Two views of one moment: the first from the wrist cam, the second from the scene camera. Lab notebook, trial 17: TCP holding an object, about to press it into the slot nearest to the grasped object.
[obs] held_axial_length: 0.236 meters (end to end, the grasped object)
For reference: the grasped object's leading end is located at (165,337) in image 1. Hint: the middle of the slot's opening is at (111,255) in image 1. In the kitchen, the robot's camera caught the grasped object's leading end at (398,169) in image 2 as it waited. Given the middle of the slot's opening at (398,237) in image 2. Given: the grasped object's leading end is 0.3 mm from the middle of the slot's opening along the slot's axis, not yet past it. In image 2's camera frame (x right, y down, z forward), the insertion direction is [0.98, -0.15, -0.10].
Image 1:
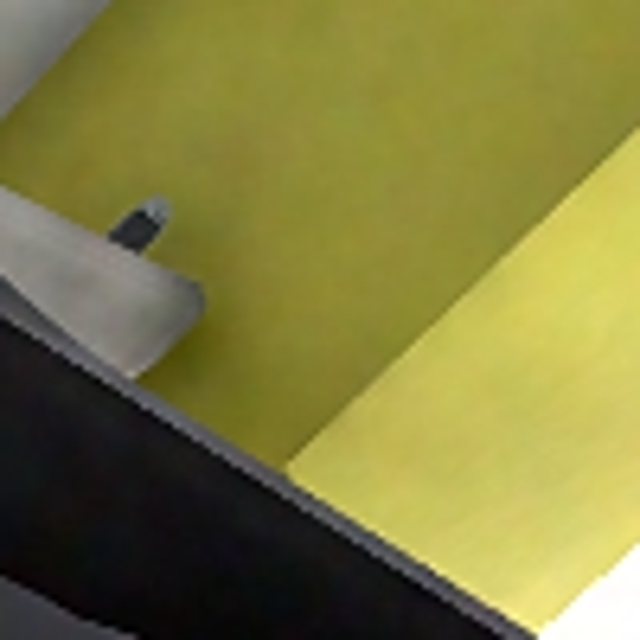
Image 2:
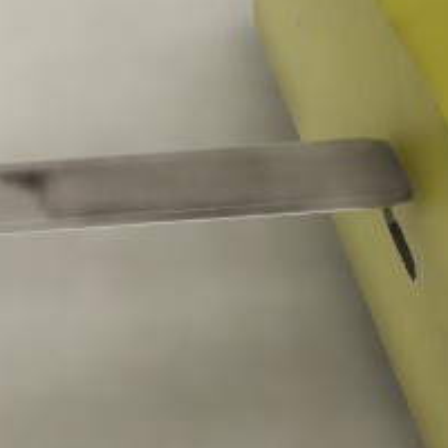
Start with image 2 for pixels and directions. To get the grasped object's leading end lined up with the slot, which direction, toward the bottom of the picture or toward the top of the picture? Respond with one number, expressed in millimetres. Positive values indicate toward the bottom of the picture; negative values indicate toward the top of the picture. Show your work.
Leading end at (398,169), slot at (398,237)
Gap along the axis ≈ 0.3 mm
Pushed straight in, it lands at (401,169)
Its miss has a component of 66.9 px toward the top of the picture
Scale that way ≈ 8.85 px/mm
Offset = 66.9 / 8.85 = 7.6 mm
=> +7.6
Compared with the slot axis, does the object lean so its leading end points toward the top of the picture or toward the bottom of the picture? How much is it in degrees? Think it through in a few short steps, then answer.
Leading end at (398,169)
30 mm back along its center line: (128,188)
If it were straight, that would be at (129,207)
The difference has a component of 18.4 px toward the top of the picture
At about 8.86 px/mm, that's 18.4 / 8.86 = 2.1 mm
Its rear end leans asin(2.1 / 30) = 4° that way, so its leading end points toward the bottom of the picture
=> Down, 4°
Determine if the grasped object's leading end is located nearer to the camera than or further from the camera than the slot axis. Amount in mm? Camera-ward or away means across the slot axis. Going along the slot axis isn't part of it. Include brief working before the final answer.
Image 2: leading end at (398,169), slot at (398,237)
Image 1: leading end at (165,337), slot at (111,255)
Let g be the gap along the axis, d the offset away from image 2's camera, and s the offset downward in image 2
s ≈ -7.6 mm
In image 2 it looks -1.4 mm out along the axis: 0.97 g + 0.23 d + 0.01 s = -1.4
In image 1 it looks 3.8 mm across the axis (down is positive): -0.93 d + 0.36 s = 3.8
Solving: g = 0.3 mm, d = -7.0 mm
=> Nearer, 7.0 mm
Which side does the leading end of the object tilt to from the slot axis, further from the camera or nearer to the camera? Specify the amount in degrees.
Further, 4°
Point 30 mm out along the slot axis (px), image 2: (141,272)
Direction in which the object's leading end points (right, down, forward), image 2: [1.00, -0.07, -0.04]
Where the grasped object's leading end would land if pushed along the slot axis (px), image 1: (167,338)
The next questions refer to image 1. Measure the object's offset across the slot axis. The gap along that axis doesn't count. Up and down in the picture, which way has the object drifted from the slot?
Down
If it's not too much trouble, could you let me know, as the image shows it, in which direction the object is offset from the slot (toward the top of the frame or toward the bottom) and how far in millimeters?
Toward the bottom of the frame, 4.0 mm
